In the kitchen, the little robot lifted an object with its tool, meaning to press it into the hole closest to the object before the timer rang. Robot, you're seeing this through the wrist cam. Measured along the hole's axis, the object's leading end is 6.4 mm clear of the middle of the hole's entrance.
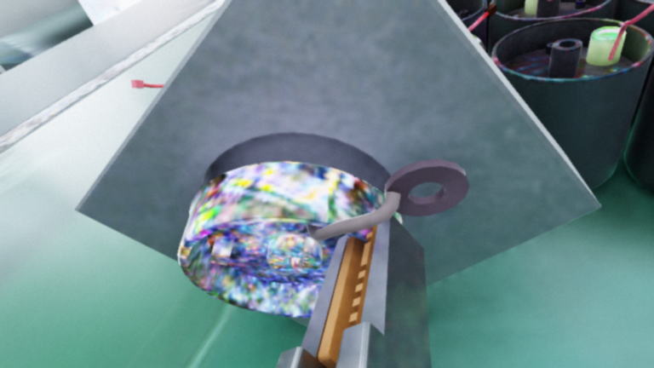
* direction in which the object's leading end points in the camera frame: [0.05, -0.77, 0.63]
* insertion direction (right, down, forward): [0.05, -0.67, 0.74]
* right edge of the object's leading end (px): (395, 237)
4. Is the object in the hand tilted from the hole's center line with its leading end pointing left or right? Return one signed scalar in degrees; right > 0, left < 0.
-2
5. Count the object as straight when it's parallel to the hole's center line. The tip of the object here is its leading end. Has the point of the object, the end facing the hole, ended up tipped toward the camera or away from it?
Toward the camera
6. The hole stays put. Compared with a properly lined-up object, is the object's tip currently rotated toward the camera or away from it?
The tip is rotated 9° toward the camera.
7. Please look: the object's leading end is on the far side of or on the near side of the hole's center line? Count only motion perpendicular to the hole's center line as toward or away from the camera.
near side
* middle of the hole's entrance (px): (301, 217)
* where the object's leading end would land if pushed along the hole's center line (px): (299, 214)
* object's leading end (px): (297, 226)
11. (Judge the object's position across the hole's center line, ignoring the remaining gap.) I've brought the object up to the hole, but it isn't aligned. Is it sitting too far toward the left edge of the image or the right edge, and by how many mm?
The left edge, 0.8 mm
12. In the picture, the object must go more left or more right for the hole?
More right
